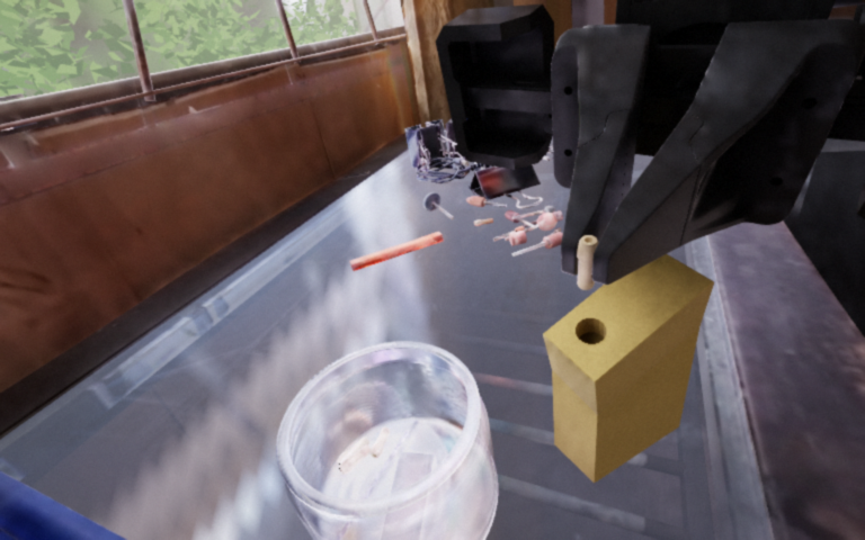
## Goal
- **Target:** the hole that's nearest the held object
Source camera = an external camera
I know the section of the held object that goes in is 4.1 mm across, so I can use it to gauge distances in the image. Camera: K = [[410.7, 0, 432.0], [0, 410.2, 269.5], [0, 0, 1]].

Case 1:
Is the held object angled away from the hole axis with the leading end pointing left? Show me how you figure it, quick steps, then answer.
Leading end at (585, 285)
10 mm back along its center line: (587, 257)
If it were straight, that would be at (583, 262)
The difference has a component of 4.4 px right
At about 4.34 px/mm, that's 4.4 / 4.34 = 1.0 mm
Its tail end leans asin(1.0 / 10) = 6° that way, so its leading end points left
=> yes
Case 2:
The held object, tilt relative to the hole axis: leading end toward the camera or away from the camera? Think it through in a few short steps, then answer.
If it were straight, the held object would be seen about 34° from end-on
It's seen about 44° from end-on
Its tail end leans 44 - 34 = 10° away from the camera, so its leading end points toward the camera
=> toward
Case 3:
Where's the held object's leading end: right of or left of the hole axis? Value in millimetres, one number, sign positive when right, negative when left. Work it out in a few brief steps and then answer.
Leading end at (585, 285), hole at (590, 330)
Gap along the axis ≈ 25.9 mm
Pushed straight in, it lands at (589, 332)
Its miss has a component of 1.6 px left
Scale that way ≈ 3.44 px/mm
Offset = 1.6 / 3.44 = 0.5 mm
=> -0.5
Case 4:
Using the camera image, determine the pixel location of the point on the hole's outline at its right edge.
(606, 330)
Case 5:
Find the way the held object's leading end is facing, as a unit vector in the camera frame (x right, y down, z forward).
[0.20, 0.72, 0.66]
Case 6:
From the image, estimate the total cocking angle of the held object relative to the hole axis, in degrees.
11°
